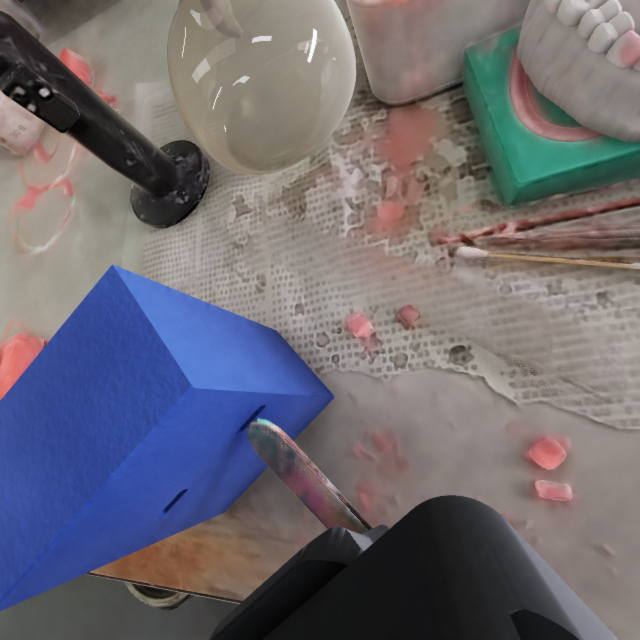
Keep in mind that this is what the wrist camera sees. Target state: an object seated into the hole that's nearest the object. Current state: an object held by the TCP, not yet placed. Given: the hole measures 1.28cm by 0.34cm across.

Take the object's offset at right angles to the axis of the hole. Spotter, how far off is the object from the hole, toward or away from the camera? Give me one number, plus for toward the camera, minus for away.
+3 mm

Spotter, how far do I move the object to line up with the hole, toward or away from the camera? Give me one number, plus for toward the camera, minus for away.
-3 mm

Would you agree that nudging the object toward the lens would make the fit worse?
Yes

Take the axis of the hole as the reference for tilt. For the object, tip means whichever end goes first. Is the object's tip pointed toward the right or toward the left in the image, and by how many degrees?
Toward the left, 7°

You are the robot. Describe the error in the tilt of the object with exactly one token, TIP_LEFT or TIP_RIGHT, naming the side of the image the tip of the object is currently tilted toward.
TIP_LEFT

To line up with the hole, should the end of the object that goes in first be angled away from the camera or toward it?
away

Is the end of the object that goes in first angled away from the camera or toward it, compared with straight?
toward

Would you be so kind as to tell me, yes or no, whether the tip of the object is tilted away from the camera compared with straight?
No
